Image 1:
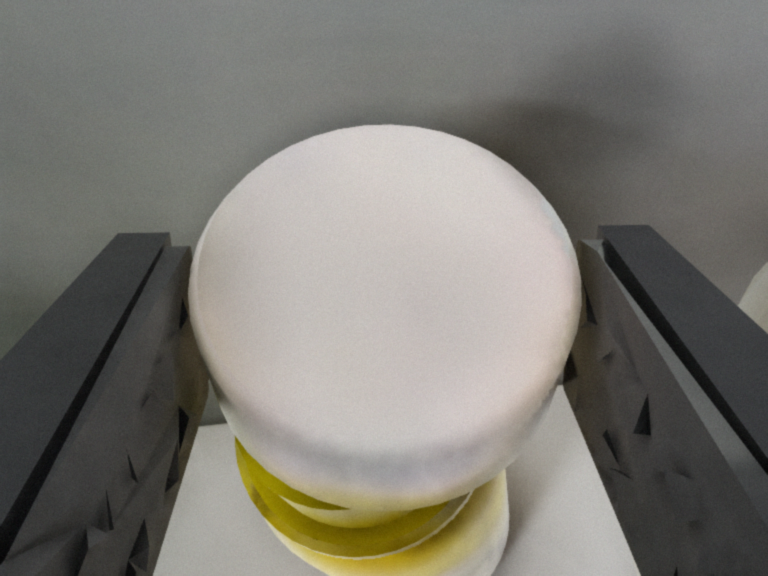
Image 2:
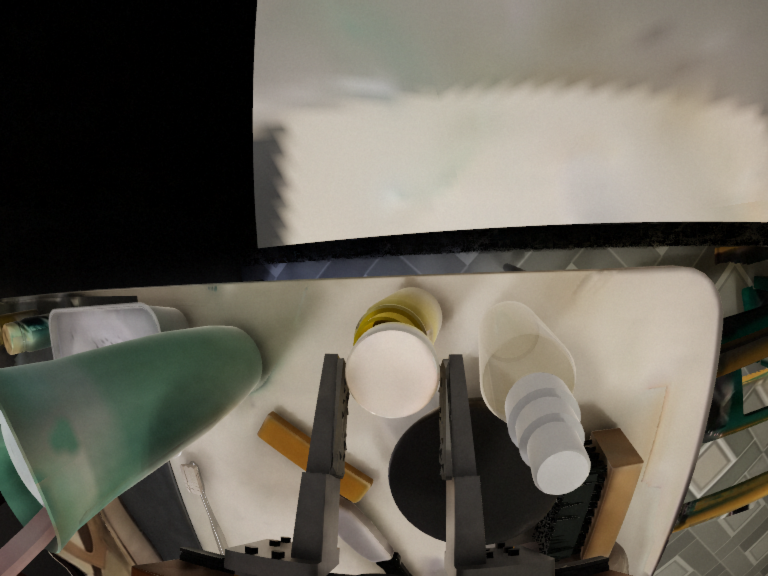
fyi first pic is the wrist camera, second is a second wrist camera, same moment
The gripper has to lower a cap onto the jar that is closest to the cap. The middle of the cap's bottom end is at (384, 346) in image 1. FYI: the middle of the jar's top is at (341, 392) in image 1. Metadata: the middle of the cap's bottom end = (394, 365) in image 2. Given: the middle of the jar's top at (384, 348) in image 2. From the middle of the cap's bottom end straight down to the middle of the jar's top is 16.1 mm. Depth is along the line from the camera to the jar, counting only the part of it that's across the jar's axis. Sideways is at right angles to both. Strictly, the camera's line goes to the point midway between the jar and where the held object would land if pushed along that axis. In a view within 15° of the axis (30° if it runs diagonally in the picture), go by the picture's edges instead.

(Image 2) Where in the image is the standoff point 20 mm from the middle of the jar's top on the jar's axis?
(371, 362)
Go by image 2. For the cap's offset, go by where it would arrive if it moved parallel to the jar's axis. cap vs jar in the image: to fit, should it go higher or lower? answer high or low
high
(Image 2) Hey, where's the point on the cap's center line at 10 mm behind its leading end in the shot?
(392, 372)
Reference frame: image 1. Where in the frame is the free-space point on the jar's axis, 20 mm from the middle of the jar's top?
(296, 319)
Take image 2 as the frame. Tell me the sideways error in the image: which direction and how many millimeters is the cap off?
Right, 7 mm
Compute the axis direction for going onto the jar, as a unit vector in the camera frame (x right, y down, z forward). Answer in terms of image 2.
[0.23, -0.10, 0.97]
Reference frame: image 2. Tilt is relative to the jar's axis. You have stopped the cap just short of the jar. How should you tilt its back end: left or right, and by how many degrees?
Left, 9°
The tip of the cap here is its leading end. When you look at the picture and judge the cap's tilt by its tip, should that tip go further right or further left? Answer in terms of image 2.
The tip should go further right.
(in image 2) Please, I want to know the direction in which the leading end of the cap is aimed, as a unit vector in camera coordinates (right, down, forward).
[0.07, -0.02, 1.00]
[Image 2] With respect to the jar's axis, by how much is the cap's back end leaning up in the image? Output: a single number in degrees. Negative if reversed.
+5
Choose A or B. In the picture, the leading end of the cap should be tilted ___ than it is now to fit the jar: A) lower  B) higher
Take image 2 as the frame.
B
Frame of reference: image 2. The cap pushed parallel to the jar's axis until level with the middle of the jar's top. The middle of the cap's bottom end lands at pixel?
(402, 353)
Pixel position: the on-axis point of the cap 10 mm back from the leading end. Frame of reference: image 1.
(384, 289)
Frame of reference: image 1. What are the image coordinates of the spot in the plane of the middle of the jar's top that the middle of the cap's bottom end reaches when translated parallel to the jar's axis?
(407, 402)
